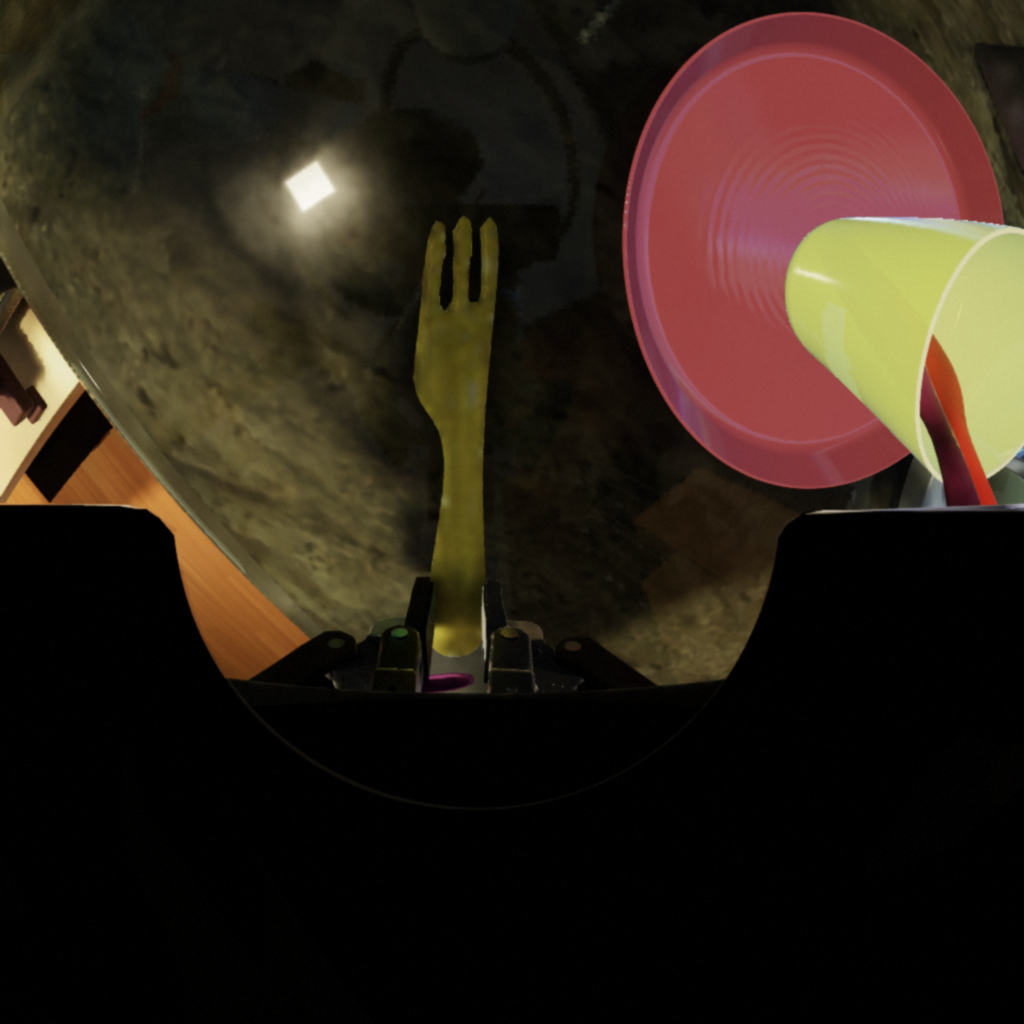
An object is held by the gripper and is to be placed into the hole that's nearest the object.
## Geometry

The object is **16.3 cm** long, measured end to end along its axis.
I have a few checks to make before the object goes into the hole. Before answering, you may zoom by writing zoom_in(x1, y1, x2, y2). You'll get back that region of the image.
zoom_in(360, 440, 640, 720)
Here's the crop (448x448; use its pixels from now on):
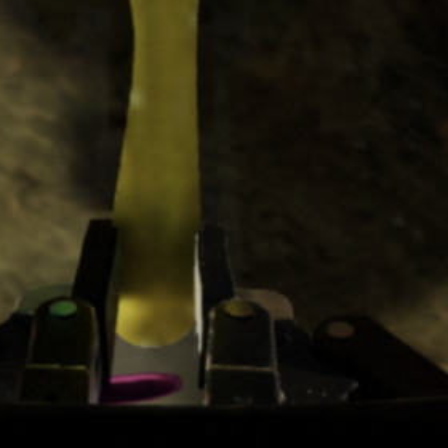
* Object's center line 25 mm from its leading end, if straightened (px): [141, 279]
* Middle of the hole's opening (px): [125, 389]
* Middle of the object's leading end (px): [153, 344]

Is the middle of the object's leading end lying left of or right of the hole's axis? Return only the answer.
Right

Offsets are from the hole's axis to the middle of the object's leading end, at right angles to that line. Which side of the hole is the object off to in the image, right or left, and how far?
Right, 10.2 mm
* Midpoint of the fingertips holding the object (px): [154, 259]
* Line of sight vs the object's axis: 44°
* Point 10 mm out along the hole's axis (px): [119, 367]
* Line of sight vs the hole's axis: 37°

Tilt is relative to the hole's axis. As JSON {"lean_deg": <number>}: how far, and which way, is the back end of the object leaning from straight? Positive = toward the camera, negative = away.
{"lean_deg": -4}

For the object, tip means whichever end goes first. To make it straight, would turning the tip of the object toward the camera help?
No
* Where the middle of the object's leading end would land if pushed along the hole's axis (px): [161, 380]
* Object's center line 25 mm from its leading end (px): [152, 272]

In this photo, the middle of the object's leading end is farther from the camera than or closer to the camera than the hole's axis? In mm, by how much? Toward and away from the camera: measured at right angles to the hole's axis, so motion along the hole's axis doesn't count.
0.5 mm farther

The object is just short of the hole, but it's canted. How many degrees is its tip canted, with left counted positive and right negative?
+7°

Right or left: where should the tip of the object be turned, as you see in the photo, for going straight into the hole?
right
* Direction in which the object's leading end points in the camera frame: [-0.05, 0.87, 0.49]
